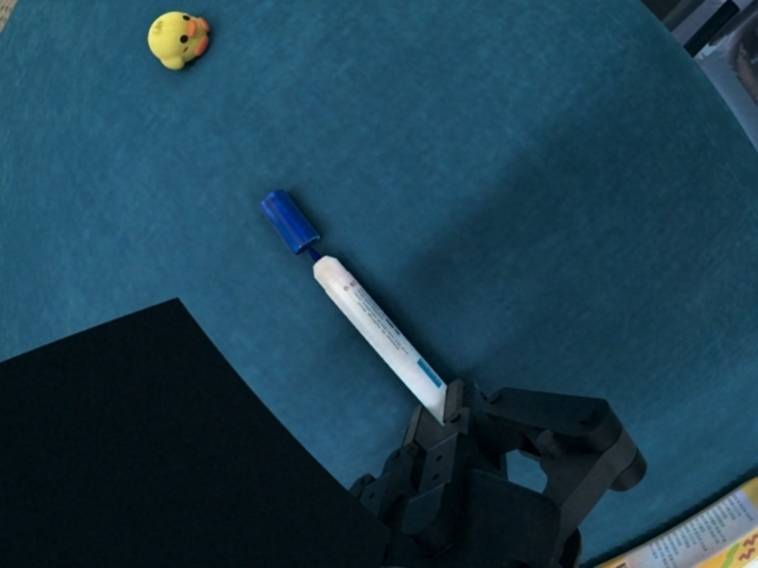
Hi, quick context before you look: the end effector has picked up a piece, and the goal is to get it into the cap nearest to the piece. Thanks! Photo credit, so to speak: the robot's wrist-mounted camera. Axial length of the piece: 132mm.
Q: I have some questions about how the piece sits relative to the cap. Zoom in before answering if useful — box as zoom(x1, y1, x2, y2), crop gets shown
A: zoom(270, 220, 370, 320)
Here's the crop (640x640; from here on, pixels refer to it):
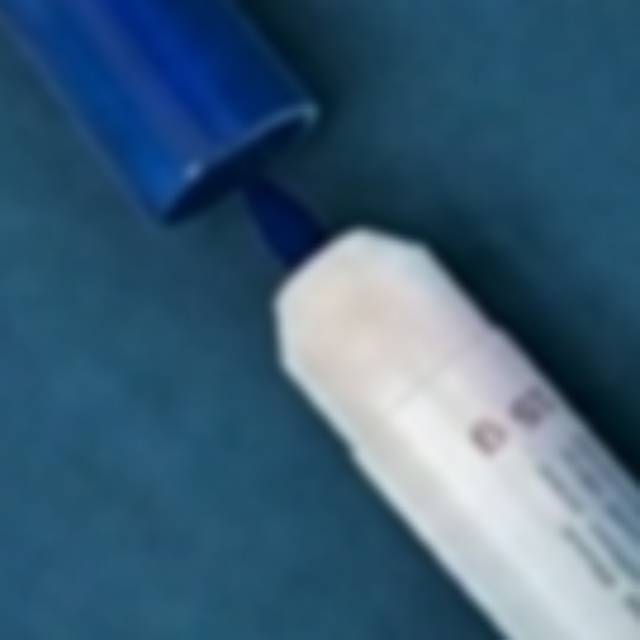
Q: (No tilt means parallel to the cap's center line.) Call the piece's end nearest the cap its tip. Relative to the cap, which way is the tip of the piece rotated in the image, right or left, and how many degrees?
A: Left, 3 degrees
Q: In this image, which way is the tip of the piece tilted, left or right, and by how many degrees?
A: Left, 3 degrees
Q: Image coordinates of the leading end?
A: (249, 183)
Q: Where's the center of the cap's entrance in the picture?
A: (235, 170)
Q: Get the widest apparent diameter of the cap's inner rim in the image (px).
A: 185 px
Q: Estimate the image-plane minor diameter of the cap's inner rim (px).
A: 35 px
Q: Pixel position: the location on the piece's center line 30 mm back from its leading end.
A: (514, 494)
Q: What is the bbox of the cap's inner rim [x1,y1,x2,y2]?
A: [161, 112, 309, 227]
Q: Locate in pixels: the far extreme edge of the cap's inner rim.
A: (245, 183)
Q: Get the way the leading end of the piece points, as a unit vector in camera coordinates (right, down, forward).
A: [-0.65, -0.76, 0.02]
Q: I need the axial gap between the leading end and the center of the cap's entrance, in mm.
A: 1.8 mm
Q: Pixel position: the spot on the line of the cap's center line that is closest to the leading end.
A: (250, 189)
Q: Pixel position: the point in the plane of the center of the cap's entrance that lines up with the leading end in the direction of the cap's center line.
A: (235, 164)
